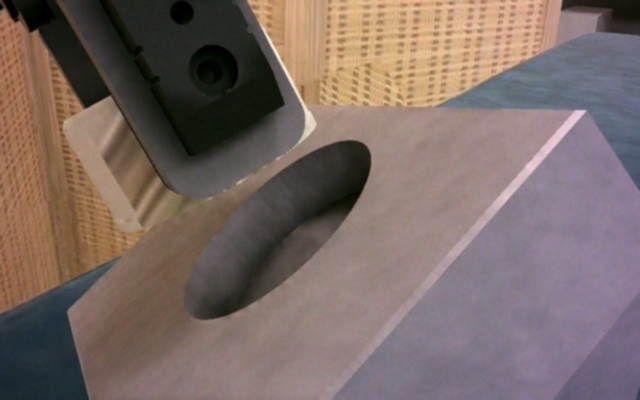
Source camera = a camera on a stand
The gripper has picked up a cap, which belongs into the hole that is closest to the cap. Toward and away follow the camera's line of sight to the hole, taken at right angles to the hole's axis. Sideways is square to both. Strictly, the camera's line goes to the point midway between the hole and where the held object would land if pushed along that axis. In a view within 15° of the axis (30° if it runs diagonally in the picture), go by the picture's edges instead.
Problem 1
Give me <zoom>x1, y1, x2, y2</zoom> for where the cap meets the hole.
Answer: <zoom>60, 40, 420, 400</zoom>
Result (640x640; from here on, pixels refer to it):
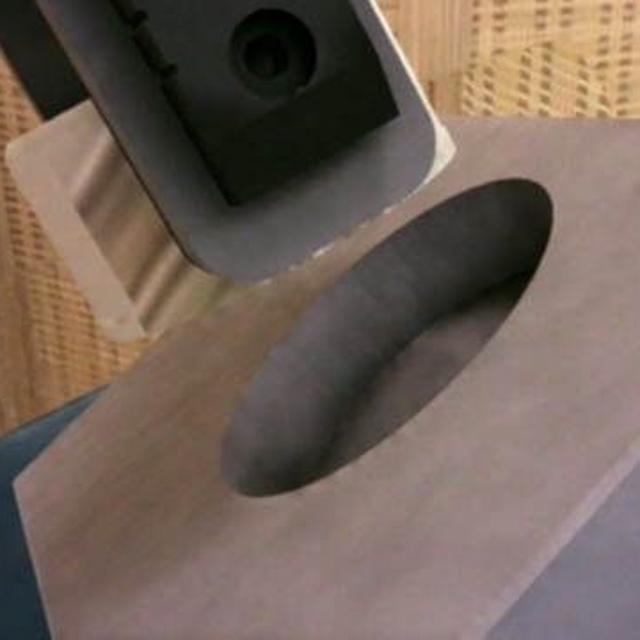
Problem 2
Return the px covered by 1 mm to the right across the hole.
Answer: 10.2
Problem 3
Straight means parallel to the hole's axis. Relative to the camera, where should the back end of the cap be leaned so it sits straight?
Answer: Toward the camera
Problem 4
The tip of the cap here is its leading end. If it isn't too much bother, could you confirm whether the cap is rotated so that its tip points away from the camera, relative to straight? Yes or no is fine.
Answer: No
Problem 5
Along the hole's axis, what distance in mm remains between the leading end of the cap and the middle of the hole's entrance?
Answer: 12.1 mm
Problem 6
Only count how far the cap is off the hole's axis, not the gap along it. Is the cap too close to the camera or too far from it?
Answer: Too far
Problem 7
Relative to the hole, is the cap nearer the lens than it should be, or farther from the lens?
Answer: Farther
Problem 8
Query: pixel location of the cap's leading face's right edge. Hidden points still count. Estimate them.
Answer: (449, 143)
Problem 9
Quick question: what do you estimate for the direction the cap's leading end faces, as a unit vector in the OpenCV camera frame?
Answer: [0.45, 0.86, 0.24]
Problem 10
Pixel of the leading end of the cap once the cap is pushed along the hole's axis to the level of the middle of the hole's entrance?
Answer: (361, 320)
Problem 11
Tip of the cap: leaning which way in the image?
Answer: Left
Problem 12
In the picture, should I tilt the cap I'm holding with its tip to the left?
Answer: No
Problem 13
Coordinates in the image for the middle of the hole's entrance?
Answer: (380, 327)
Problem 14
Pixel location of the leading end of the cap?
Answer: (281, 237)
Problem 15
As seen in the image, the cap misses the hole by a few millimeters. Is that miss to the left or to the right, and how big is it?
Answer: To the left, 0.9 mm
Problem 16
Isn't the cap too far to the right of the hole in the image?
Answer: No
